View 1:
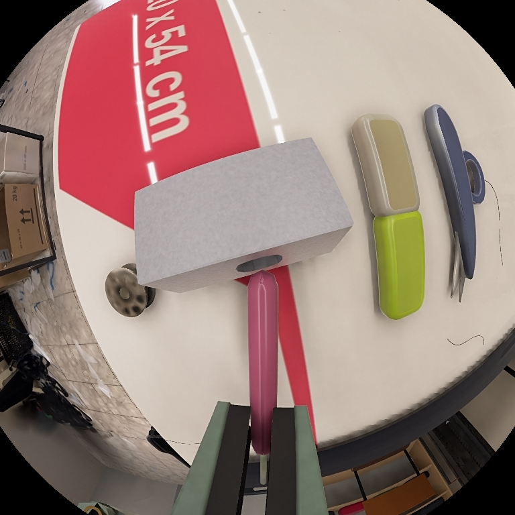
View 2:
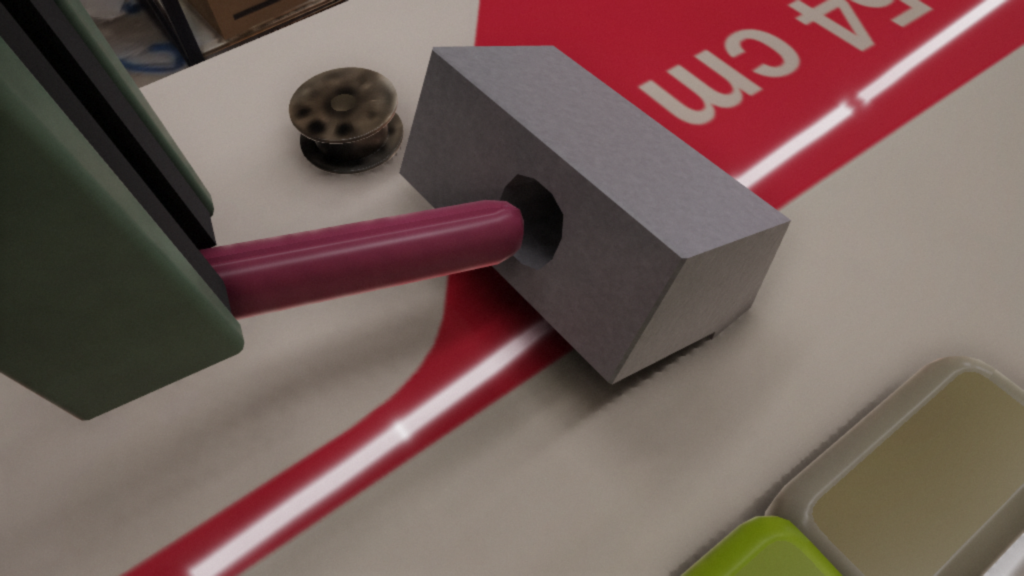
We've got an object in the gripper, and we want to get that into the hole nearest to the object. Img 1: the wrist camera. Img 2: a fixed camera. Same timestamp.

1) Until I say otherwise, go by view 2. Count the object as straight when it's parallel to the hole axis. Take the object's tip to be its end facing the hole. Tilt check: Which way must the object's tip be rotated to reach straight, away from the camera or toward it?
The tip must be rotated 18.8° away from the camera.
